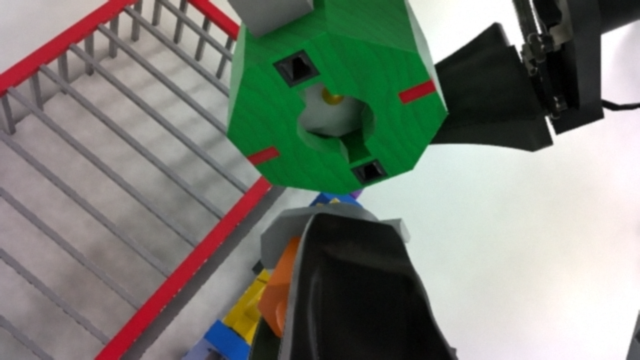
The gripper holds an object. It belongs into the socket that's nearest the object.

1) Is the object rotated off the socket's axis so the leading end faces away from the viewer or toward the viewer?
Away
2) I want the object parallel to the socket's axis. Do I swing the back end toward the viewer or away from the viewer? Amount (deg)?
Away, 11°
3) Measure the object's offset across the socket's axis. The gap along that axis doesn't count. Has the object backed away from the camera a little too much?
Yes
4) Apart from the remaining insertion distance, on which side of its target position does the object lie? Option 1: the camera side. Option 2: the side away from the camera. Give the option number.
2
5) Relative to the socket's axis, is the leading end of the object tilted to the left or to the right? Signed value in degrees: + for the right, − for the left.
+22
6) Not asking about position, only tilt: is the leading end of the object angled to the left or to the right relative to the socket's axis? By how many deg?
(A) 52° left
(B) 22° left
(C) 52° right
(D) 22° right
D
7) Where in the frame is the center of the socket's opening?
(336, 125)
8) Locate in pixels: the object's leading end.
(349, 230)
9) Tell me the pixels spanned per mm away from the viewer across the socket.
2.3
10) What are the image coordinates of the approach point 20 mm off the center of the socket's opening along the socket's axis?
(341, 172)
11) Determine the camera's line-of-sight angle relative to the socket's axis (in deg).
44°
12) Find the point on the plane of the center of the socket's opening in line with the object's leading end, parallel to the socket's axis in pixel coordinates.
(338, 130)
